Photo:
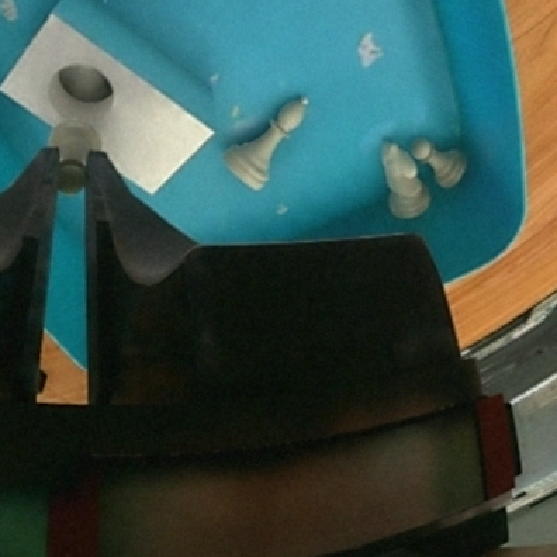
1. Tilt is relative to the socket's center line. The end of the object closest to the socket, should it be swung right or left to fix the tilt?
It should be swung right.
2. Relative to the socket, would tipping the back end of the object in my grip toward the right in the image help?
No
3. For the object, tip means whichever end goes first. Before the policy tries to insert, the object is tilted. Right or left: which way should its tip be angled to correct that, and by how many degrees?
Right, 6.5 degrees
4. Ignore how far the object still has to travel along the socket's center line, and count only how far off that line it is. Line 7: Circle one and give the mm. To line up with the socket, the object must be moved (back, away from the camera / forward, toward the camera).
Forward, toward the camera, 10 mm
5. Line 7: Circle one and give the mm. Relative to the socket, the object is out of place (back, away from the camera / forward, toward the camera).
Back, away from the camera, 10 mm
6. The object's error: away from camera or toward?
Away from the camera.
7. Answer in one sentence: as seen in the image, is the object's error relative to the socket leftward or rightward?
Its error is rightward.
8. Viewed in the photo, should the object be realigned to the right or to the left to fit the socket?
Left
